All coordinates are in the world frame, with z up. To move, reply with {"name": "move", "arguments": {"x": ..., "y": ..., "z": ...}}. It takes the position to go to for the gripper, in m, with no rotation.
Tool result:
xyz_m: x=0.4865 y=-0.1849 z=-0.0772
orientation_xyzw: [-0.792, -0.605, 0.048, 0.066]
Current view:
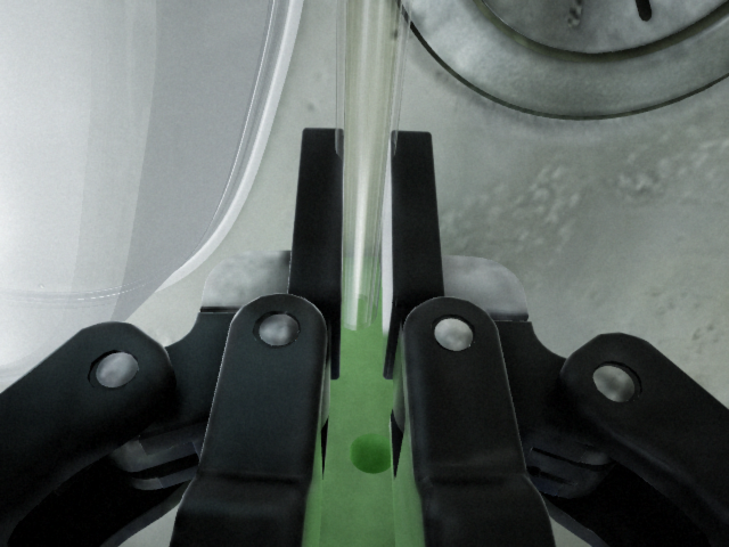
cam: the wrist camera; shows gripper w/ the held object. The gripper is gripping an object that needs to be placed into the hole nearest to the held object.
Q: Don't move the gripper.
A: {"name": "move", "arguments": {"x": 0.4865, "y": -0.1849, "z": -0.0772}}
